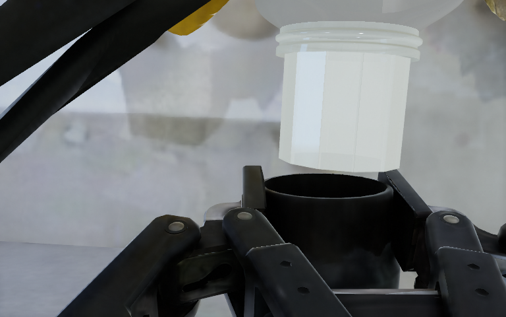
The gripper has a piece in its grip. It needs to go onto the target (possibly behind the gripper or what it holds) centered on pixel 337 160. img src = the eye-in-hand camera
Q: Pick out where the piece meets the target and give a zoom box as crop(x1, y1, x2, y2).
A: crop(240, 60, 460, 280)
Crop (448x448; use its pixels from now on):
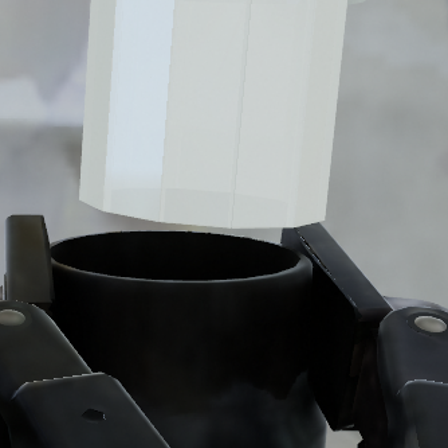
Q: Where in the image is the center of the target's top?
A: (199, 205)
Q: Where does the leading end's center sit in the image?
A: (171, 252)
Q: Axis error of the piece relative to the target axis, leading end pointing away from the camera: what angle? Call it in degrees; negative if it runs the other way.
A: 0
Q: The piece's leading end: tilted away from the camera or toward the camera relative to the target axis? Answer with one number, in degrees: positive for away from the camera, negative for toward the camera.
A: 0
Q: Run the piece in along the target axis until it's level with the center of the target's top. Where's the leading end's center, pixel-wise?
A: (174, 203)
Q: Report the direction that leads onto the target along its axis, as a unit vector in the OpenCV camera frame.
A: [0.05, -0.99, -0.16]
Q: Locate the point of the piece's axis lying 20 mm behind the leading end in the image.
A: (169, 363)
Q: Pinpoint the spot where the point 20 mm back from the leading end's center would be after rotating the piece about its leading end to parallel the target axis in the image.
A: (162, 362)
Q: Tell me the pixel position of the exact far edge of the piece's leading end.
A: (174, 228)
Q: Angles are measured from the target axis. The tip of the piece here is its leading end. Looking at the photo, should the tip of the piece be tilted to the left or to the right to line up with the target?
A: To the right.
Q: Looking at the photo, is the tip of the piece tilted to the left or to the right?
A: To the left.
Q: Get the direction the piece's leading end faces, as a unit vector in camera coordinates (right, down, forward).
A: [-0.01, -0.99, -0.14]
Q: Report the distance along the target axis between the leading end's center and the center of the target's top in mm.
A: 8.5 mm
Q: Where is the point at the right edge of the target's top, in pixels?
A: (324, 214)
